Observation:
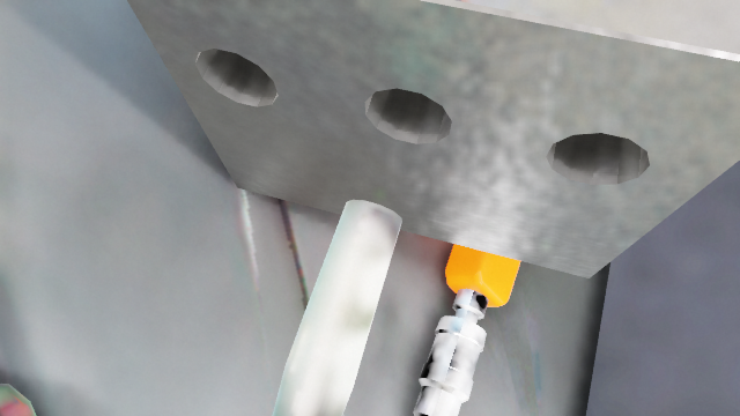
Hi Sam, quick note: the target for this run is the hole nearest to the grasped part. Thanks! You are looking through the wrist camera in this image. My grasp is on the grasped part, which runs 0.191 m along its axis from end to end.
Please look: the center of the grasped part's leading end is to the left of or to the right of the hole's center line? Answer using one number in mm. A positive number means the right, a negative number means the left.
-0.7

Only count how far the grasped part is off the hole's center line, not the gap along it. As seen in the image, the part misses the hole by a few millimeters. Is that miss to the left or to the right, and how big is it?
To the left, 0.7 mm

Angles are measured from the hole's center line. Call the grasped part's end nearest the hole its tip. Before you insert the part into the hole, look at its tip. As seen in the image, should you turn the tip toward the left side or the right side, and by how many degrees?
The left side, 2 degrees

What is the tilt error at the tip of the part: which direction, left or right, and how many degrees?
Right, 2°

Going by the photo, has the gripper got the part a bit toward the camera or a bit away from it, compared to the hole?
A bit away from the camera, 3.4 mm.

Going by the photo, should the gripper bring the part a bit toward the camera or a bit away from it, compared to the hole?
A bit toward the camera, 3.4 mm.

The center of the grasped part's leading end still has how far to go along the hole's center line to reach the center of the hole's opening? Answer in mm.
19.5 mm

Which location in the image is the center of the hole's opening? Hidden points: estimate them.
(407, 118)

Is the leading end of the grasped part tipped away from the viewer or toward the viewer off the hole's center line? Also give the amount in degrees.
5° toward

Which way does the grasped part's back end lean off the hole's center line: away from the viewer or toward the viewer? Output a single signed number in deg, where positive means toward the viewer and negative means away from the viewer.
-5

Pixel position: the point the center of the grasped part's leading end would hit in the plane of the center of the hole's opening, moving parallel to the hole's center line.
(401, 126)

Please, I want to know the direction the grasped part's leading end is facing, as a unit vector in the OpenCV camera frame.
[0.31, -0.90, 0.31]

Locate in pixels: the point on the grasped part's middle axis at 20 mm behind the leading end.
(338, 316)

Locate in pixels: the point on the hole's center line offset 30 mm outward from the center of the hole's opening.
(363, 260)

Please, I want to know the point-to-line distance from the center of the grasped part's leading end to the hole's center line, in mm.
3.5
